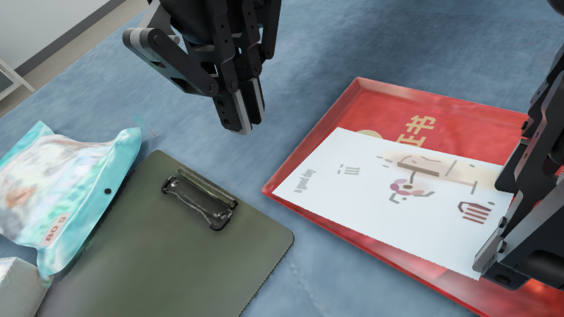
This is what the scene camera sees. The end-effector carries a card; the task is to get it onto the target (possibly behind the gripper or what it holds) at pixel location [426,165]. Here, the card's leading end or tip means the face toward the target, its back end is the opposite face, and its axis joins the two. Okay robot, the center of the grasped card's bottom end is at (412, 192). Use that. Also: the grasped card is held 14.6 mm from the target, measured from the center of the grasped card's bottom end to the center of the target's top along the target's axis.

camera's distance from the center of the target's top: 27.8 cm
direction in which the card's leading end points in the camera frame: [0.25, 0.77, 0.59]
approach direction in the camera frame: [0.33, 0.62, 0.72]
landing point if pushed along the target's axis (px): (413, 203)
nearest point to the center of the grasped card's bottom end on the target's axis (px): (426, 153)
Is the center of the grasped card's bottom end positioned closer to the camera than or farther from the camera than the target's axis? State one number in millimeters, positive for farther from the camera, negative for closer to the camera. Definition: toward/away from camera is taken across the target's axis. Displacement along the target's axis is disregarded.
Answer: -33.0
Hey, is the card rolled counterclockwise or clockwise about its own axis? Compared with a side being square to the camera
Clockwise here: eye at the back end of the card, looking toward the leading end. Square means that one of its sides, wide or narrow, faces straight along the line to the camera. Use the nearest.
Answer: clockwise
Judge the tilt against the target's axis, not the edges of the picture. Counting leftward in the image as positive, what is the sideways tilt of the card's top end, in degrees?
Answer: -2°
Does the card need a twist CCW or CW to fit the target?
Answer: It needs a 4° twist CW.
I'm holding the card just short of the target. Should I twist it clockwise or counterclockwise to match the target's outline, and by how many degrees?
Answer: Clockwise, 4 degrees.
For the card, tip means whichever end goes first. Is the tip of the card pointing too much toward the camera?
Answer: Yes
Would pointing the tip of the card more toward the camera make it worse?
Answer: Yes
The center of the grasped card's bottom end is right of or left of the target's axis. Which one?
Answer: left
